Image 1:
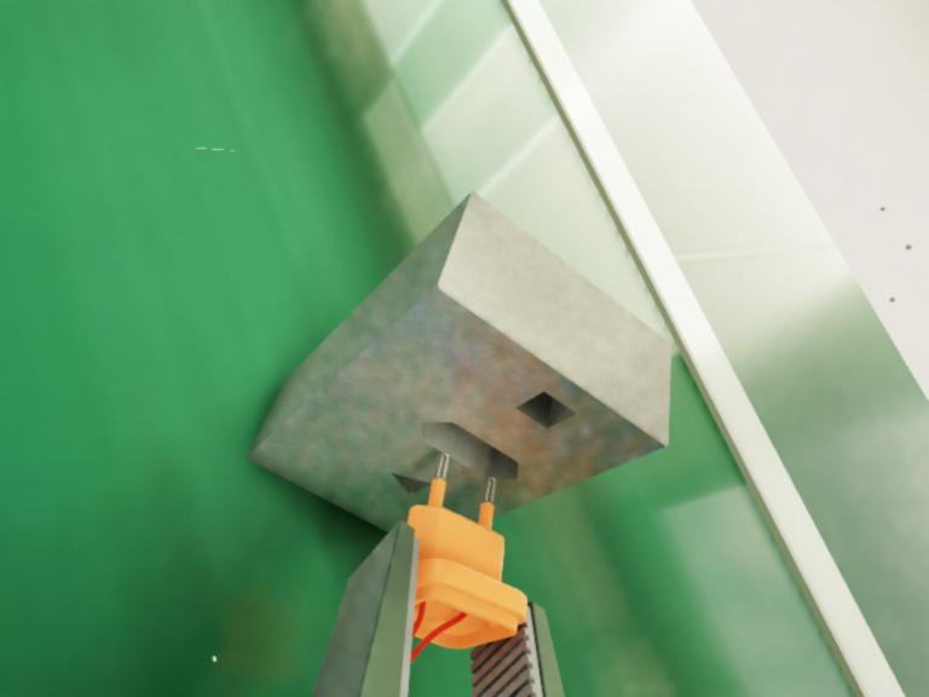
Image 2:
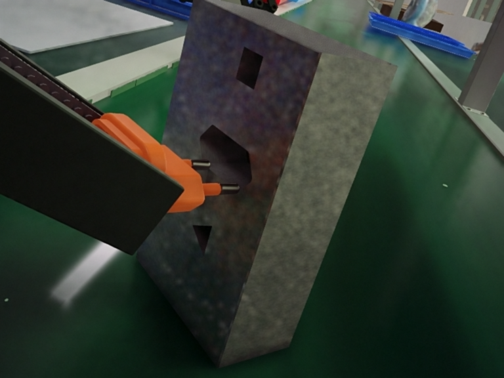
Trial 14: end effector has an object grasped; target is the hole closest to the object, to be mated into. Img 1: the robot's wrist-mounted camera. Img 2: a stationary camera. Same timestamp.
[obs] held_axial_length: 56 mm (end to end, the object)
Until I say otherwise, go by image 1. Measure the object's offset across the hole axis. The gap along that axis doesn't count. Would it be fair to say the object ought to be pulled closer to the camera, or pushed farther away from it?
pulled
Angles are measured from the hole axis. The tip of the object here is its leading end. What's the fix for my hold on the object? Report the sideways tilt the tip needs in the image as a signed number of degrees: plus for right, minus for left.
5°
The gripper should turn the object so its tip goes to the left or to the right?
So the tip goes to the right.
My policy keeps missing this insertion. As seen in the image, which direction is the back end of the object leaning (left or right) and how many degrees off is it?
Right, 5 degrees
